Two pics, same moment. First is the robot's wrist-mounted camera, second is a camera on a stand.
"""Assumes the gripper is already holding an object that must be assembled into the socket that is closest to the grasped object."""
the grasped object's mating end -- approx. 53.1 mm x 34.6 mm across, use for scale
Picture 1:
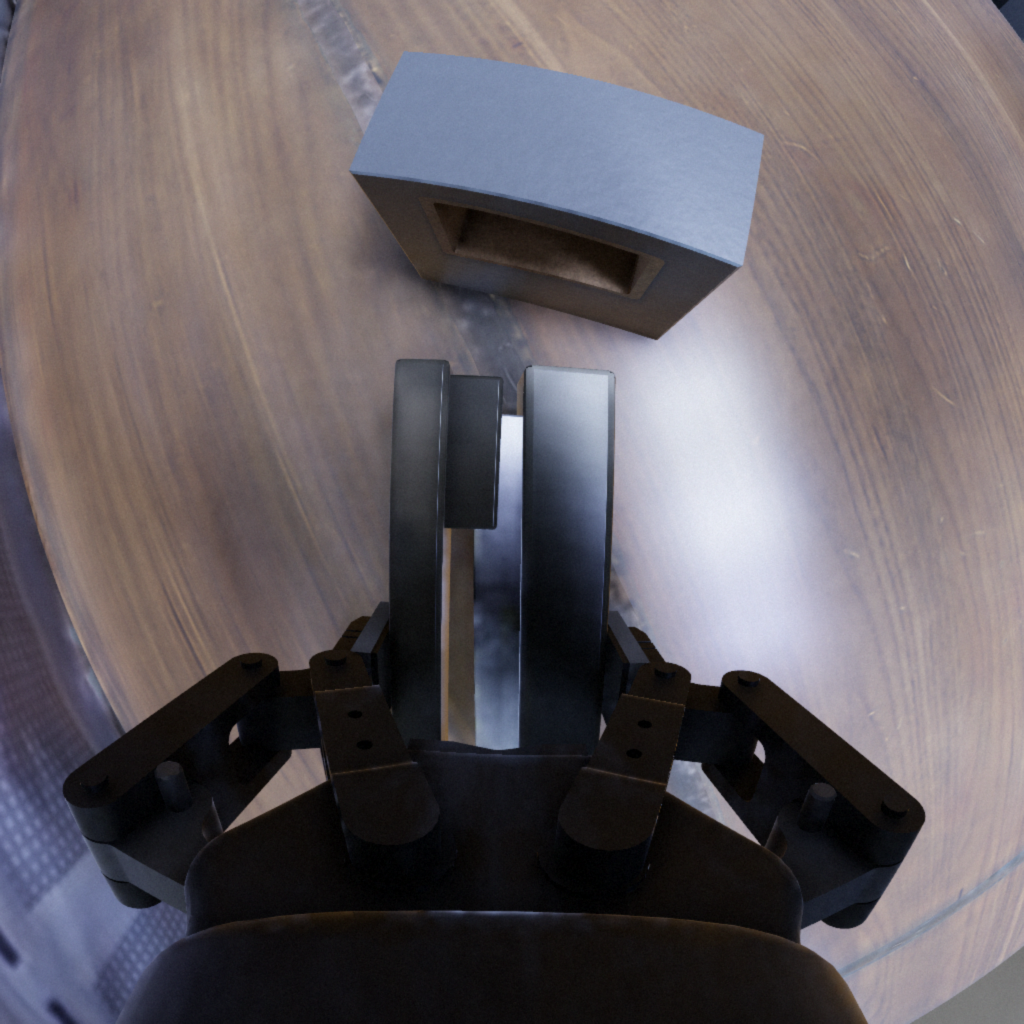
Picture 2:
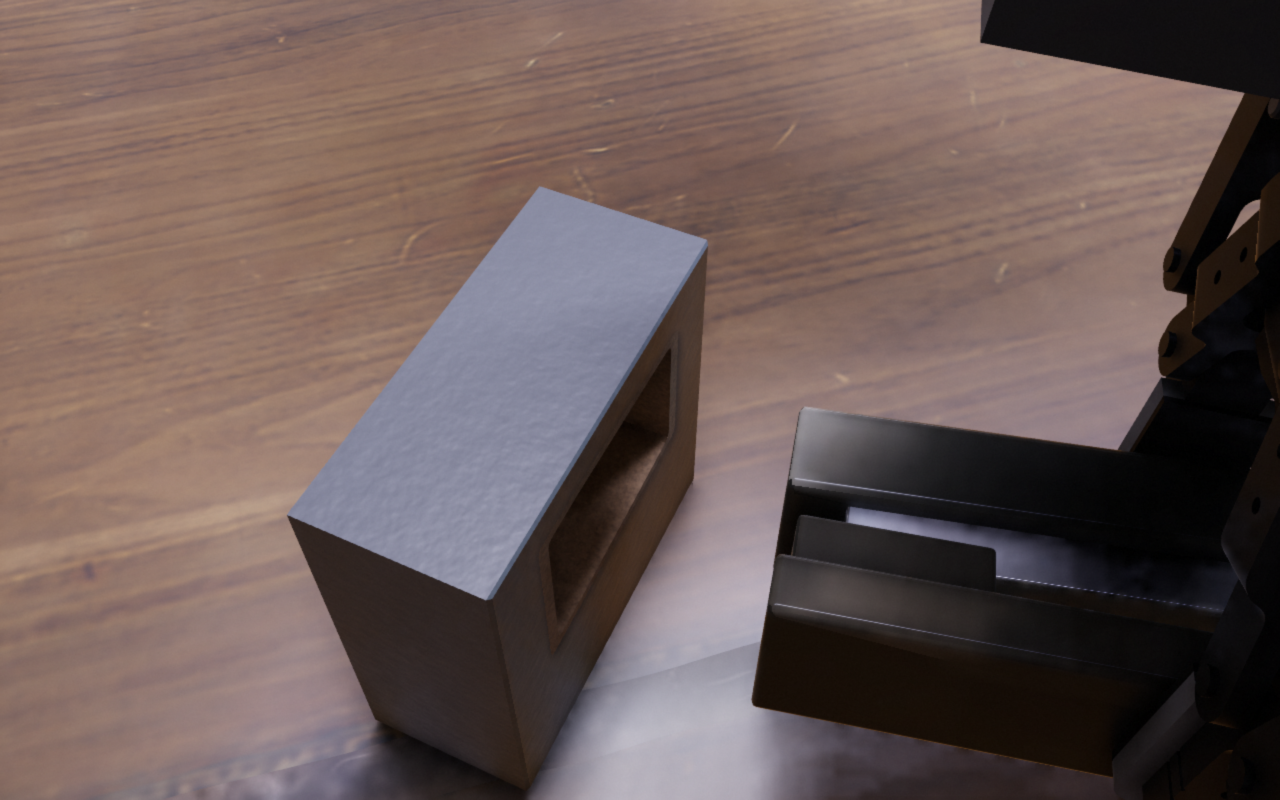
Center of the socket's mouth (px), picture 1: (540, 251)
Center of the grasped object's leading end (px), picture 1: (505, 371)
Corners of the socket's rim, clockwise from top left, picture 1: (432, 201), (652, 255), (627, 297), (453, 252)
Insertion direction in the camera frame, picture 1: [0.27, -0.96, -0.12]
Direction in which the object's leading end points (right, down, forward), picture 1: [0.05, -0.99, -0.12]
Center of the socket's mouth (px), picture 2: (615, 486)
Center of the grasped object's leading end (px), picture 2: (776, 548)
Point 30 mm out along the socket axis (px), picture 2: (750, 539)
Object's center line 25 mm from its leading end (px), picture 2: (903, 571)
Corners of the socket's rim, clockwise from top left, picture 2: (671, 337), (668, 441), (558, 638), (547, 544)
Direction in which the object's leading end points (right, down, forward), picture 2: [-0.98, -0.16, 0.13]
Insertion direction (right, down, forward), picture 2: [-0.91, -0.33, 0.26]
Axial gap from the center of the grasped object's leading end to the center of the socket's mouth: 35.5 mm
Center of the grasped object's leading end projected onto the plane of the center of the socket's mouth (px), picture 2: (615, 485)
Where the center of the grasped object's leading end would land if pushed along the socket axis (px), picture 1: (540, 250)

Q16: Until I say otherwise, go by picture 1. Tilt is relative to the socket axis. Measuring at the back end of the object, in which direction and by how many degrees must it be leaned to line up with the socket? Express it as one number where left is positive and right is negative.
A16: +13°

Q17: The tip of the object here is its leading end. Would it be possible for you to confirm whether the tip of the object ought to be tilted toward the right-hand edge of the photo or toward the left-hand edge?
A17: It ought to be tilted toward the right-hand edge.

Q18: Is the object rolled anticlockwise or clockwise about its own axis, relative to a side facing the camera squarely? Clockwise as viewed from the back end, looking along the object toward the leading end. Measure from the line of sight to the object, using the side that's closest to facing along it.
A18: Clockwise

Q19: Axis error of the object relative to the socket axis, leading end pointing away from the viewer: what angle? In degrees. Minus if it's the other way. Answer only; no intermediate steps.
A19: 1

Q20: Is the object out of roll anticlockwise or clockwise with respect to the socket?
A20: Clockwise

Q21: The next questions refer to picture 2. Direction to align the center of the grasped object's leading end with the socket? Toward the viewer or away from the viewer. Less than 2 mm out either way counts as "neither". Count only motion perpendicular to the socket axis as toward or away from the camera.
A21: neither
